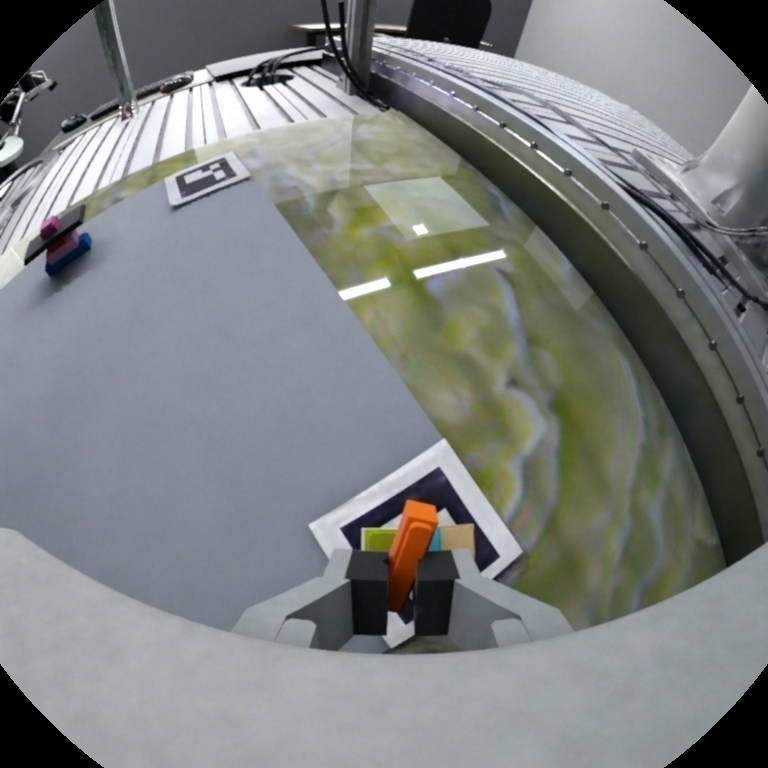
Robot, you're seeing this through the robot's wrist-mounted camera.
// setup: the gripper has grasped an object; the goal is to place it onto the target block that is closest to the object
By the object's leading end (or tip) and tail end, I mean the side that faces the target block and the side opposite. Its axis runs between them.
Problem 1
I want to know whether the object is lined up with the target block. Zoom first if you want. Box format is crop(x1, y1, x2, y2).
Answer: crop(300, 480, 480, 660)
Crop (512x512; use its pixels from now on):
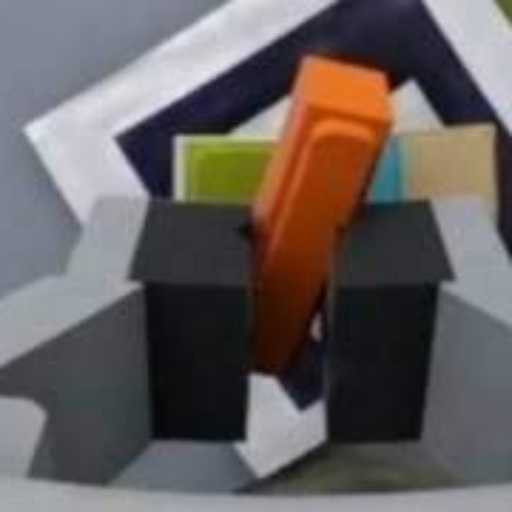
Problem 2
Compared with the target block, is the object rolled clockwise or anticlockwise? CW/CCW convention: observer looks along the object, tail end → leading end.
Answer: Clockwise
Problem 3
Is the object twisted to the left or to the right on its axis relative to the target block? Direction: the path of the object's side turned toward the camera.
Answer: Right
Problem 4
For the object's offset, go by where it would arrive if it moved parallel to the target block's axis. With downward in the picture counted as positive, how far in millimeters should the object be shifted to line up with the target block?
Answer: +2 mm
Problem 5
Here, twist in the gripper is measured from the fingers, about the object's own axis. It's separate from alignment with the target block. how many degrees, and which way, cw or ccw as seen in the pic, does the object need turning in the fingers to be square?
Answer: 15° ccw
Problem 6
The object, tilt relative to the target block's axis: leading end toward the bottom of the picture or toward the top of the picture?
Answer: Up
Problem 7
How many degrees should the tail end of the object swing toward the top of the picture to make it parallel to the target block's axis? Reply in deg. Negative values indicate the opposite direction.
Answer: 29
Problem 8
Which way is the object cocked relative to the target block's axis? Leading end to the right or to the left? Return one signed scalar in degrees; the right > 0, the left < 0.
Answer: 8
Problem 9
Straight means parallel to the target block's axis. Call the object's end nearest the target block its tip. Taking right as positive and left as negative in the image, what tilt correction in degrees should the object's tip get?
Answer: -8°
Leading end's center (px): [297, 199]
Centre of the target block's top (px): [254, 205]
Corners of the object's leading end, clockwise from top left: [305, 54], [384, 73], [289, 319], [218, 304]
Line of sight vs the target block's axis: 9°
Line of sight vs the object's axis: 34°
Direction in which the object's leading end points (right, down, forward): [0.04, -0.08, 1.00]
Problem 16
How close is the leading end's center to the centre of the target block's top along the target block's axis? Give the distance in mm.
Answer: Can't tell exactly from nearly end-on: roughly 12 to 24 mm. A look from the side would settle it.
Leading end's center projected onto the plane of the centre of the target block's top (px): [273, 188]
